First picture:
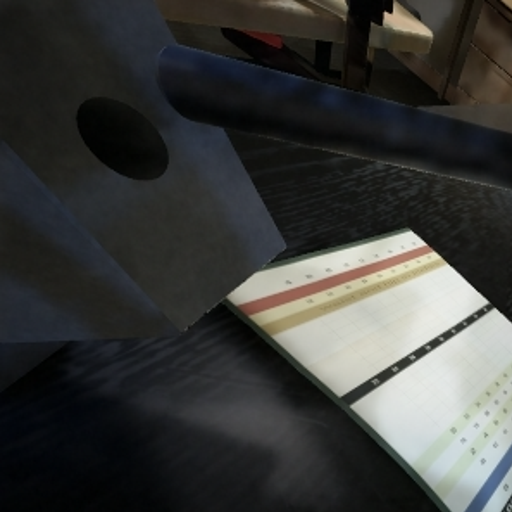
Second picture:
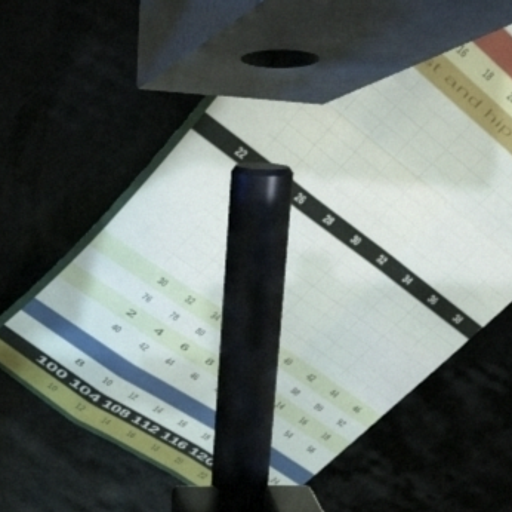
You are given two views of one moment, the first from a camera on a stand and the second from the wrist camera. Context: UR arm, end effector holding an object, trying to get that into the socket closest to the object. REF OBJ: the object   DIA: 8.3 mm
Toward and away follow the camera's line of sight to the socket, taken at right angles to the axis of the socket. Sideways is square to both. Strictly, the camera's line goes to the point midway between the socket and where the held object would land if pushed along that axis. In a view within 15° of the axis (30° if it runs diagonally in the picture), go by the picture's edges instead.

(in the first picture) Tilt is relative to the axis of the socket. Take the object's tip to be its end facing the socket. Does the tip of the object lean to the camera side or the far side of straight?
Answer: It leans to the camera side, by 6°.

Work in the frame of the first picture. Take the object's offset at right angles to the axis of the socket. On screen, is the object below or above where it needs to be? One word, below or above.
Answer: above

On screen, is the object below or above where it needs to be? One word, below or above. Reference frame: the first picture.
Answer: above

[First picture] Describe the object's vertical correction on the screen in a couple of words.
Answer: Move it down

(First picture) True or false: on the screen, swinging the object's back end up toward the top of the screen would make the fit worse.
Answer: False

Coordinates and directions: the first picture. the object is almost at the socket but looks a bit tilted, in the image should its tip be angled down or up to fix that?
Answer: its tip should be angled down.

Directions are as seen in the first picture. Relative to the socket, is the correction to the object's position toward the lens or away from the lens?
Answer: Away from the lens
